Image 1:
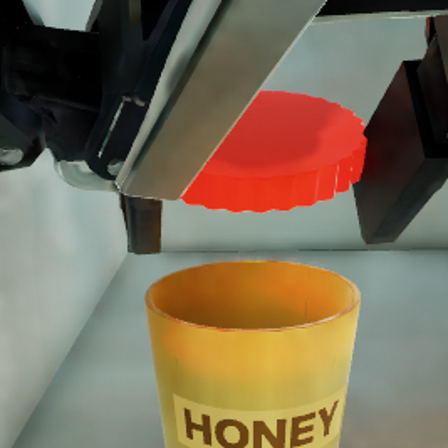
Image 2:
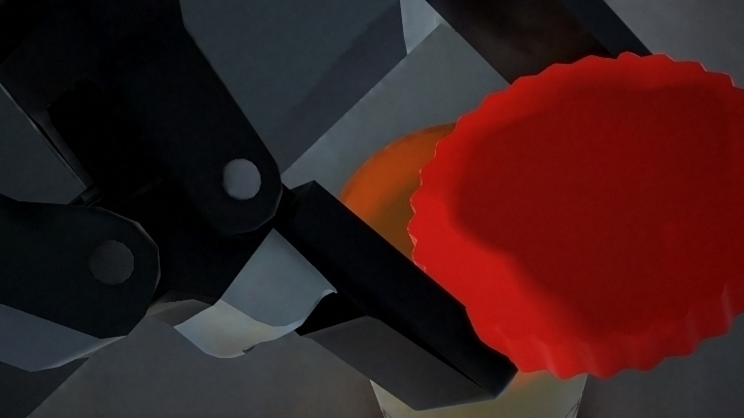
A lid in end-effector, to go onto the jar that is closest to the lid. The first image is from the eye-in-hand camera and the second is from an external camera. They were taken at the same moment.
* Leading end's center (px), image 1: (250, 160)
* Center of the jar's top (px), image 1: (249, 291)
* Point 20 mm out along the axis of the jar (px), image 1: (249, 198)
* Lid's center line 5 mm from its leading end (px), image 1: (251, 140)
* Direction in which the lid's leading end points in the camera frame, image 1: [0.08, 0.80, 0.59]
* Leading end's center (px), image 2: (602, 223)
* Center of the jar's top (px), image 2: (471, 235)
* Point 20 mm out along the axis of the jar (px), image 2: (468, 158)
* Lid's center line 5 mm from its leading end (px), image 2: (595, 199)
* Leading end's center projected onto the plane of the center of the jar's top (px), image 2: (594, 312)
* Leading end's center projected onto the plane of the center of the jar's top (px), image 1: (249, 259)
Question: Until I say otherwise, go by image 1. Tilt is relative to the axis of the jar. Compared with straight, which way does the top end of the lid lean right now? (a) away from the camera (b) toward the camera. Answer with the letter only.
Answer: b
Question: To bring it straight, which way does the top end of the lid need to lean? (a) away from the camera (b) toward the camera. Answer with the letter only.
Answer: a
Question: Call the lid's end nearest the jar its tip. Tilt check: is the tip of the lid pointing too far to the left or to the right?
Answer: left
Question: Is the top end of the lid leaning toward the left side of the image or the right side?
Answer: Right side
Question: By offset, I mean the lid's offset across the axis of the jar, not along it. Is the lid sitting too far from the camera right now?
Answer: Yes
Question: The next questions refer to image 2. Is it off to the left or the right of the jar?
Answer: right
